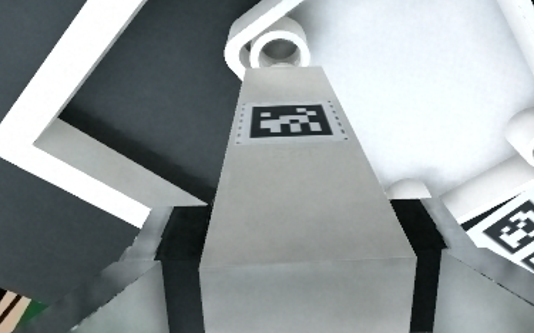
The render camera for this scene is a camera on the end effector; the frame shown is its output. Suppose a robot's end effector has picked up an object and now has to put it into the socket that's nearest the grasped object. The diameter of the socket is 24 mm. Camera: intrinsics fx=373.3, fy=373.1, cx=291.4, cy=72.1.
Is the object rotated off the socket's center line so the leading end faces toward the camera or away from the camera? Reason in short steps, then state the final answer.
If it were straight, the object would be seen about 28° from end-on
It's seen about 18° from end-on
Its tail end leans 28 - 18 = 10° toward the camera, so its leading end points away from the camera
Answer: Away

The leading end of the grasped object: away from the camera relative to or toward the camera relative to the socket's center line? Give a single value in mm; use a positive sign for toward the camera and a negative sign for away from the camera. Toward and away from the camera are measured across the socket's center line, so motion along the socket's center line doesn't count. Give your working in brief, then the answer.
Leading end at (282, 82), socket at (280, 59)
Gap along the axis ≈ 30.4 mm
Pushed straight in, it lands at (280, 56)
Its miss has a component of 3.0 px toward the camera
Scale that way ≈ 1.68 px/mm
Offset = 3.0 / 1.68 = 1.8 mm
Answer: 1.8
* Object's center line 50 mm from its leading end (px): (287, 128)
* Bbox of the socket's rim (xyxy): [258, 38, 302, 79]
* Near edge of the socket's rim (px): (278, 38)
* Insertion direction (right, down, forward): [-0.06, -0.44, 0.89]
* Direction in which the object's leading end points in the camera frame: [-0.06, -0.28, 0.96]
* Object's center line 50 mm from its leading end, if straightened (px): (287, 149)
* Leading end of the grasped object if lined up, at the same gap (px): (282, 86)
